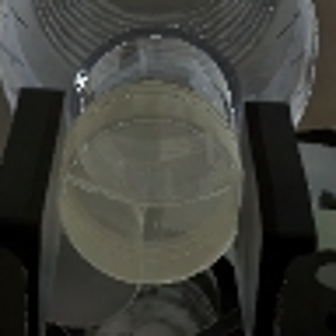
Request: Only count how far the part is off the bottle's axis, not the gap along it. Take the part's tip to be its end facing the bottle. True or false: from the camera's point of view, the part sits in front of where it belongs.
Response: False
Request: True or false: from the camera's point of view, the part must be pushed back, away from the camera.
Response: False
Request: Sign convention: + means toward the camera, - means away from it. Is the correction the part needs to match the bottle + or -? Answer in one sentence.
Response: The correction is +.
